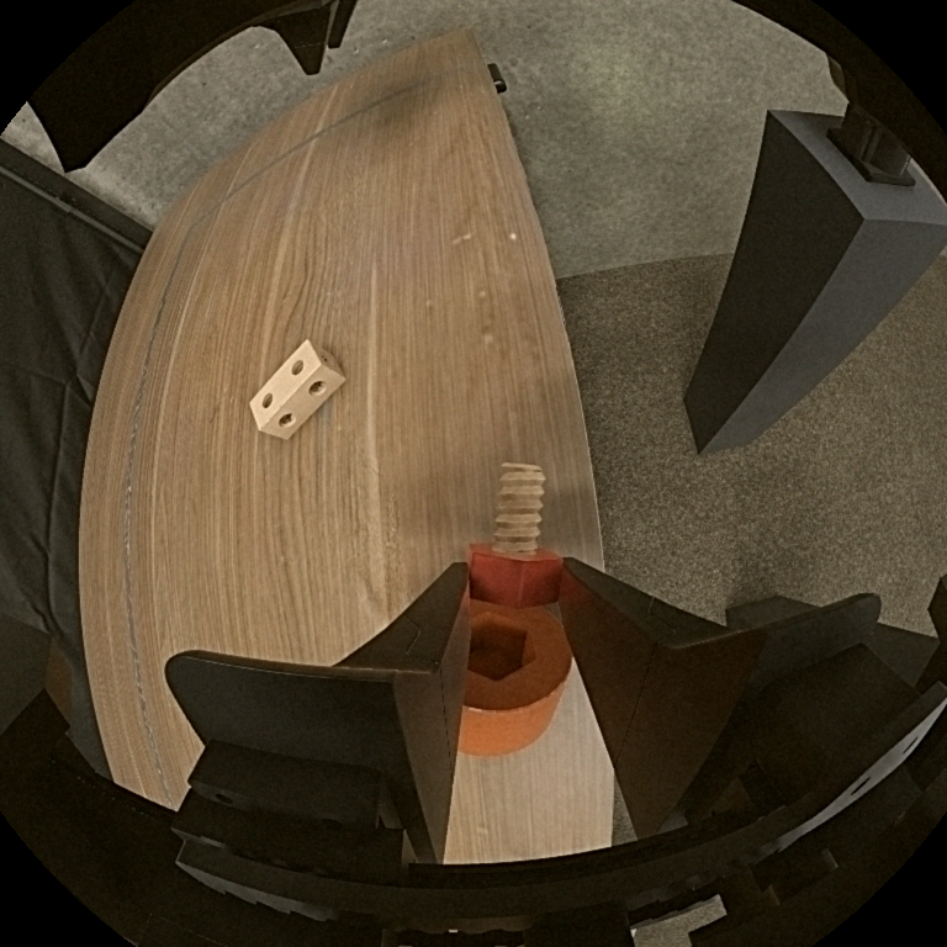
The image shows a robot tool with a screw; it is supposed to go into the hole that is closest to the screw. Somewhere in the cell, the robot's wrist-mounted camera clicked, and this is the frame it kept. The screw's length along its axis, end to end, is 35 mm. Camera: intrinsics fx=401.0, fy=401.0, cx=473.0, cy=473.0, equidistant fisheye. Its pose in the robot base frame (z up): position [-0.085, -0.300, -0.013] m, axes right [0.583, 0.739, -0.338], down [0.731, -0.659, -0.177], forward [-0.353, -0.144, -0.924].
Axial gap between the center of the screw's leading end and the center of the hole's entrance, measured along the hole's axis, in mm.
33.7 mm
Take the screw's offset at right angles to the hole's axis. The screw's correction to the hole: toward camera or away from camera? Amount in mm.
Away from camera, 10.9 mm.
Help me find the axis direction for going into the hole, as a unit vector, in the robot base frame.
[0.49, -0.70, -0.53]
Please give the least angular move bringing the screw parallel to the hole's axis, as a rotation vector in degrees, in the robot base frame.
[17, 17, -7]
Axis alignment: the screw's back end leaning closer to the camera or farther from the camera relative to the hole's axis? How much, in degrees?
25° farther
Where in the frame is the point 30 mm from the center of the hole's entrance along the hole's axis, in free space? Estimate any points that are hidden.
(500, 578)
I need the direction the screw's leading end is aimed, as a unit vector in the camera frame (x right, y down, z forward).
[-0.10, 0.99, -0.01]
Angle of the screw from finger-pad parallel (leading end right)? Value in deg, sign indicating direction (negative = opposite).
-8
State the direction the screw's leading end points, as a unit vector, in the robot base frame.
[0.67, -0.73, -0.13]
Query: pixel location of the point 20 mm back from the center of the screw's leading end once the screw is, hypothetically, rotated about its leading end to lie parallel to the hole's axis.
(517, 533)
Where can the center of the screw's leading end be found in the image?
(509, 593)
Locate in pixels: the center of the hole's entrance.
(492, 643)
